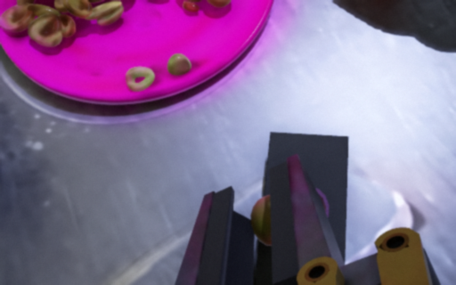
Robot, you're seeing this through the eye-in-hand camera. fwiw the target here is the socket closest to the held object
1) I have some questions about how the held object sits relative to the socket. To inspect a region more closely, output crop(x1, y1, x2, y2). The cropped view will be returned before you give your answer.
crop(180, 135, 330, 285)
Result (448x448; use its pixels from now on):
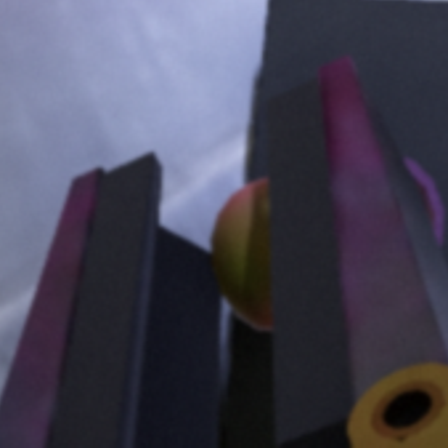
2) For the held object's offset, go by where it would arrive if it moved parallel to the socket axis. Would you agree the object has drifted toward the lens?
Yes
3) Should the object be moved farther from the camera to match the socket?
Yes
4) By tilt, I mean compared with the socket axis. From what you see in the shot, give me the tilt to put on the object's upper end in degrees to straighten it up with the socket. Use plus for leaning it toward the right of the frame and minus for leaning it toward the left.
5°
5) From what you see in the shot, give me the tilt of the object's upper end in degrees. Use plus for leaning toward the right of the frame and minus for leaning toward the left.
-5°
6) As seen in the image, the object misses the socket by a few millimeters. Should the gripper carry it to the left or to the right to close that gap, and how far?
To the right, 13.2 mm
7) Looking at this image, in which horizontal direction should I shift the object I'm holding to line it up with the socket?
To the right.
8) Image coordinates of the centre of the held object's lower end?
(278, 256)
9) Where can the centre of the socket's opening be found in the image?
(372, 232)
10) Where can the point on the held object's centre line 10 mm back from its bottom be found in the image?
(268, 237)
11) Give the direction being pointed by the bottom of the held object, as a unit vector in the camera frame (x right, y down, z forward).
[0.21, 0.39, 0.90]
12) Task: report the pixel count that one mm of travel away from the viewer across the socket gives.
6.6
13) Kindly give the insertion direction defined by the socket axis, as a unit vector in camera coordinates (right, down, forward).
[0.13, 0.42, 0.90]
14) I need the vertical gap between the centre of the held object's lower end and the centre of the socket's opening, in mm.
18.9 mm
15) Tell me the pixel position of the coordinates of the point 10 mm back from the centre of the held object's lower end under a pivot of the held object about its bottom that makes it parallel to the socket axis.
(274, 234)
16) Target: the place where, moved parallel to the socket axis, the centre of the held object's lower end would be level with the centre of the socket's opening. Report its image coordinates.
(284, 292)
